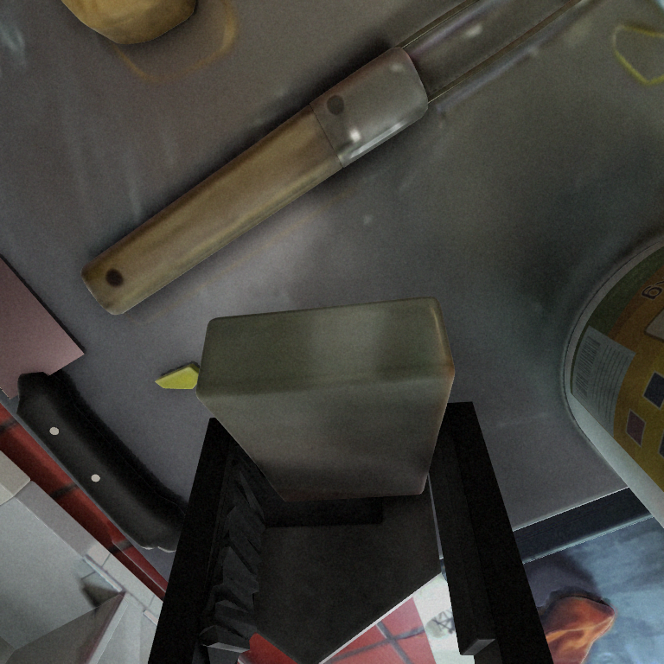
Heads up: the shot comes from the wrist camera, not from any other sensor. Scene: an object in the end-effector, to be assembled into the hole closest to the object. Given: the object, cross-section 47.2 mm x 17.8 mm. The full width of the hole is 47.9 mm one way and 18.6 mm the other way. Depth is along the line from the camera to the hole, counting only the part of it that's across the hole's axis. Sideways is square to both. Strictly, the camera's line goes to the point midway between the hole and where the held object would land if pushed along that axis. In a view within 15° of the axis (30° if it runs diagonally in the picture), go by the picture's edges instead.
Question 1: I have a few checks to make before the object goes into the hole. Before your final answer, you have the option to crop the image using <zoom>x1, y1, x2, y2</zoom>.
<zoom>120, 294, 490, 664</zoom>
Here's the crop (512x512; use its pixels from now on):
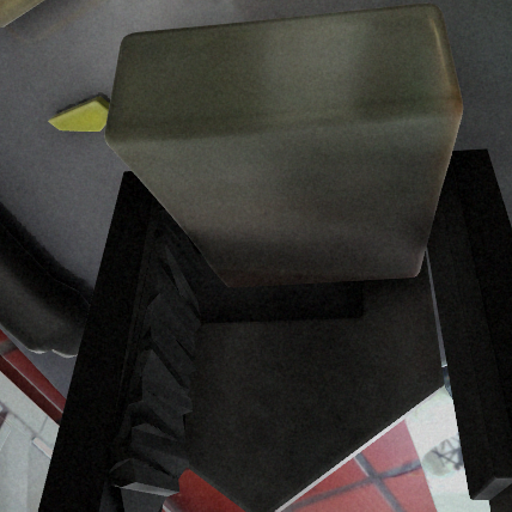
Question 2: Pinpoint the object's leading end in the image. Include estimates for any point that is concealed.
(318, 247)
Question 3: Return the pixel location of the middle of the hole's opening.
(263, 280)
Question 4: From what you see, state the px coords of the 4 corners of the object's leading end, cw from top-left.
(228, 218), (407, 206), (417, 279), (225, 289)
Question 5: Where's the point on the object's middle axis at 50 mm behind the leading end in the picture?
(298, 165)
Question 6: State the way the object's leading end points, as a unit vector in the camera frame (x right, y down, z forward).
[0.11, 0.56, 0.82]
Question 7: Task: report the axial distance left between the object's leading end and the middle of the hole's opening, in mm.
0.9 mm
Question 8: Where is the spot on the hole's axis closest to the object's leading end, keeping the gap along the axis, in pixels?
(263, 279)
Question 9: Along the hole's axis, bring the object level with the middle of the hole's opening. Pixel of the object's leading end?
(318, 248)
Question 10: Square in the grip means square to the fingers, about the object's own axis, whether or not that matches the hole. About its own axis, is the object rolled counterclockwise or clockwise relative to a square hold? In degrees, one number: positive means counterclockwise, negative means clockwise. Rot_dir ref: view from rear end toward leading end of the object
0
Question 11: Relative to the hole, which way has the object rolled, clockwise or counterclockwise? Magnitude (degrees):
counterclockwise, 1°
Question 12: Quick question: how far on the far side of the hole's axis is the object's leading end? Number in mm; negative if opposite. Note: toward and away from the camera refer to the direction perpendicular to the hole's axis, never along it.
1.5
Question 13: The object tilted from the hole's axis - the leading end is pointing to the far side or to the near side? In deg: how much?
far side, 1°
